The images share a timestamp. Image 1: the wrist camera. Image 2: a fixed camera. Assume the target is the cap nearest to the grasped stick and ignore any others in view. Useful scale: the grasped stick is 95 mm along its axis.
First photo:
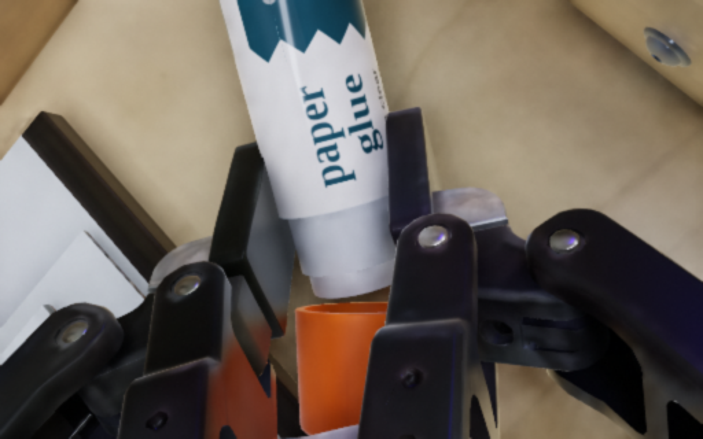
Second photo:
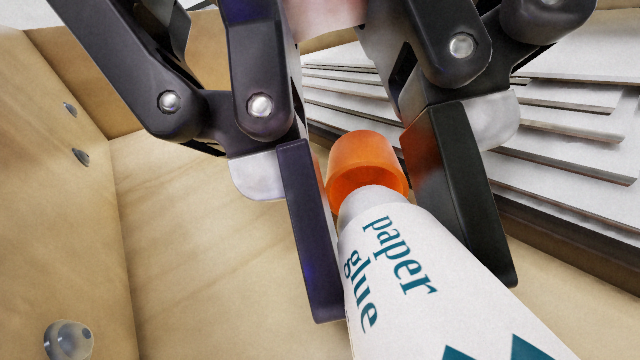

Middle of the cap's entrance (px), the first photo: (364, 307)
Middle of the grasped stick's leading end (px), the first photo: (362, 280)
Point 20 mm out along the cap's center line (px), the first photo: (362, 207)
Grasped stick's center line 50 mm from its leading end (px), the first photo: (300, 38)
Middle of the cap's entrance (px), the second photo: (365, 195)
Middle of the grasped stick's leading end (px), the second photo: (370, 214)
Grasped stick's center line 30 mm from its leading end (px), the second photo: (411, 293)
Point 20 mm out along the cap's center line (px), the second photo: (372, 246)
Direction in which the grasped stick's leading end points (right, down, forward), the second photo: [-0.05, -0.37, 0.93]
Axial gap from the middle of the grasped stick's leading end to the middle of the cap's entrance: 5.3 mm
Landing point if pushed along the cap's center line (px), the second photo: (368, 203)
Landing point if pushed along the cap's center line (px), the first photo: (363, 305)
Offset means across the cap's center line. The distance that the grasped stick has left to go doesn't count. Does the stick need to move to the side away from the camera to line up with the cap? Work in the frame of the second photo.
No
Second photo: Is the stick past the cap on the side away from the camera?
Yes
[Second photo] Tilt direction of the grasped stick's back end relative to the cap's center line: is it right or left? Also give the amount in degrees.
Right, 11°
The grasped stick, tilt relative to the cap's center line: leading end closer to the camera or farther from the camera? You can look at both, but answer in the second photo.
Farther
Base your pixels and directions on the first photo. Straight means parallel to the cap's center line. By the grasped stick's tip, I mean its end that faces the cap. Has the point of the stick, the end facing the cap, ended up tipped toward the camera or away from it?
Away from it
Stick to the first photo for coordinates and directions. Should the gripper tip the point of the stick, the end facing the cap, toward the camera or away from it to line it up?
Toward the camera
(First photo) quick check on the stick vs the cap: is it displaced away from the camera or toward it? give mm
away from the camera, 3.6 mm
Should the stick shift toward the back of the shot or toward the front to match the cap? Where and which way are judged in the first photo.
Toward the front
